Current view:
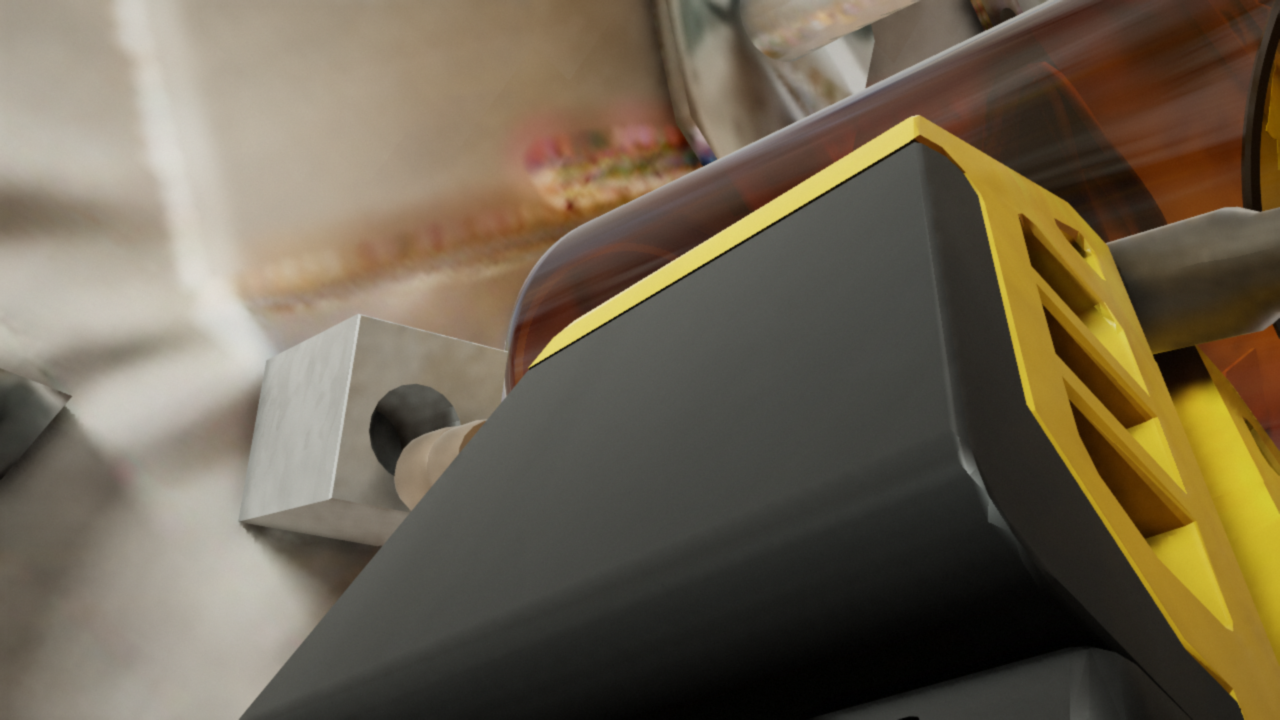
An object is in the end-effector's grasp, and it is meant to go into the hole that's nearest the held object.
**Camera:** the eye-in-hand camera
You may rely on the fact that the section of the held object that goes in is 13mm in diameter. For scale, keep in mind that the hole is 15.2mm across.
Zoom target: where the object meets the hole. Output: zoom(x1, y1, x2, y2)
zoom(280, 300, 600, 620)
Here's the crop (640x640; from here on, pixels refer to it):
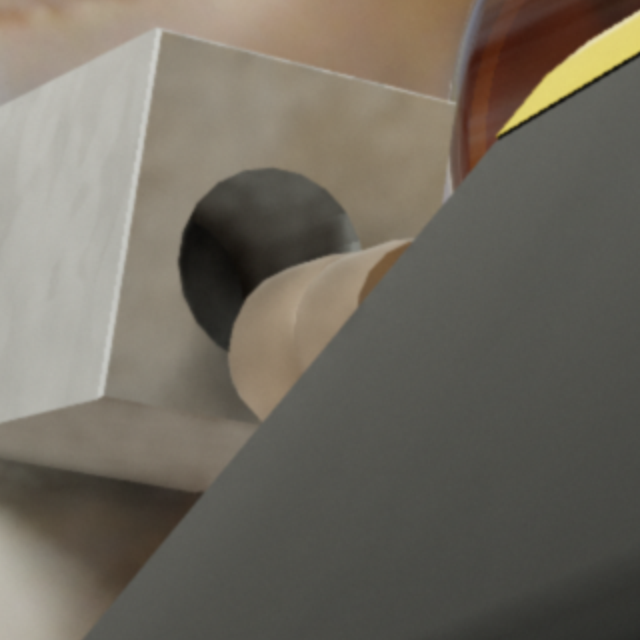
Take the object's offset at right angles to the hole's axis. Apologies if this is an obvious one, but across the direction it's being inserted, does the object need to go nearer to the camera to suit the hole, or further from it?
further
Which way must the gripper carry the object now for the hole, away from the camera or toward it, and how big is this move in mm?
Away from the camera, 2 mm.
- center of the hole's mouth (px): (272, 266)
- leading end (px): (284, 360)
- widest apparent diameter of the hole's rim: 199 px
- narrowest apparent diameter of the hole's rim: 182 px
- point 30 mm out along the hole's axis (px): (447, 212)
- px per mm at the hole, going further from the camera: 12.0
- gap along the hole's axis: 2 mm
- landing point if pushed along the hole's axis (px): (275, 363)
